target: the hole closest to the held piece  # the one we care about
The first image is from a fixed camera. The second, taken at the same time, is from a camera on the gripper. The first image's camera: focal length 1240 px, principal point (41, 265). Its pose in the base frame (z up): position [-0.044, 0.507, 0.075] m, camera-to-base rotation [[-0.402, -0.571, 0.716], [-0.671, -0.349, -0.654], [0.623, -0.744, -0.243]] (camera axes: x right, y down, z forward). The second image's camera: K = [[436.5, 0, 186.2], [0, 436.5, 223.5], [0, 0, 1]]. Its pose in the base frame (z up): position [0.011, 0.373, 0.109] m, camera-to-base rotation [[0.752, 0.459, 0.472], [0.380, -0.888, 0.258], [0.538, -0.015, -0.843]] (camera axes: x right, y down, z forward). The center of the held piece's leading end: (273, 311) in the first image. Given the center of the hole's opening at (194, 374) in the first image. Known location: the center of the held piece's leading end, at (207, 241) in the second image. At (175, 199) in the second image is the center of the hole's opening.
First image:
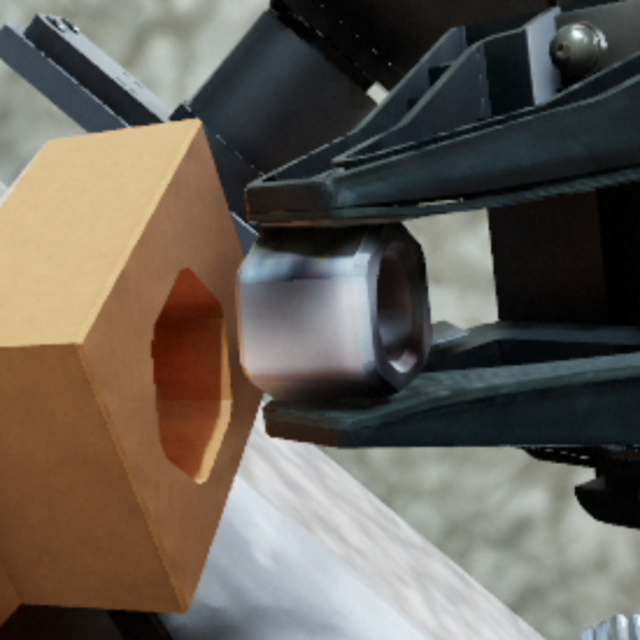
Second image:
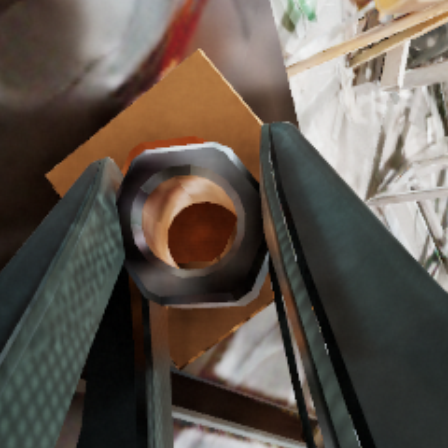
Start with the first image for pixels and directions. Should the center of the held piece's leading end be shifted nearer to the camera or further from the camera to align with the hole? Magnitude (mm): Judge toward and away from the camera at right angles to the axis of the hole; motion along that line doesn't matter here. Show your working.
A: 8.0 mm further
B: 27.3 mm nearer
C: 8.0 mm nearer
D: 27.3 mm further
The first image: leading end at (273, 311), hole at (194, 374)
The second image: leading end at (207, 241), hole at (175, 199)
Let g be the gap along the axis, d the offset away from the first image's camera, and s the offset downward in the first image
s ≈ -6.9 mm
In the first image it looks 9.7 mm out along the axis: 0.93 g + 0.38 d + 0.01 s = 9.7
In the second image it looks 2.6 mm across the axis (down is positive): 0.82 d + 0.57 s = 2.6
Solving: g = 7.2 mm, d = 8.0 mm
Answer: C
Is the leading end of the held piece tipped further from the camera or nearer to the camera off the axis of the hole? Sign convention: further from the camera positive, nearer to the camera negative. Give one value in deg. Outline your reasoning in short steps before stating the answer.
Leading end at (273, 311)
10 mm back along its center line: (352, 308)
If it were straight, that would be at (356, 306)
The difference has a component of 2.9 px nearer to the camera
At about 2.32 px/mm, that's 2.9 / 2.32 = 1.2 mm
Its back end leans asin(1.2 / 10) = 7° that way, so its leading end points further from the camera
Answer: 7
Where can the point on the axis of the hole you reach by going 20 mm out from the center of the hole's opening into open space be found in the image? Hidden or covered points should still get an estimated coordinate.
(366, 368)
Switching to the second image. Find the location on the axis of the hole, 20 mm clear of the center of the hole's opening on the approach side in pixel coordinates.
(142, 177)
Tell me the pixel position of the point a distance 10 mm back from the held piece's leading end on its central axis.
(195, 228)
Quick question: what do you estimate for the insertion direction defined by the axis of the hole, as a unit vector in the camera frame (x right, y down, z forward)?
[0.20, 0.09, 0.98]
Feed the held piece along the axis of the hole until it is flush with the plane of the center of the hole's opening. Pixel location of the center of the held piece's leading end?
(213, 243)
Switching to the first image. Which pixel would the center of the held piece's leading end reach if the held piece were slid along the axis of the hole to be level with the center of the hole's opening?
(215, 315)
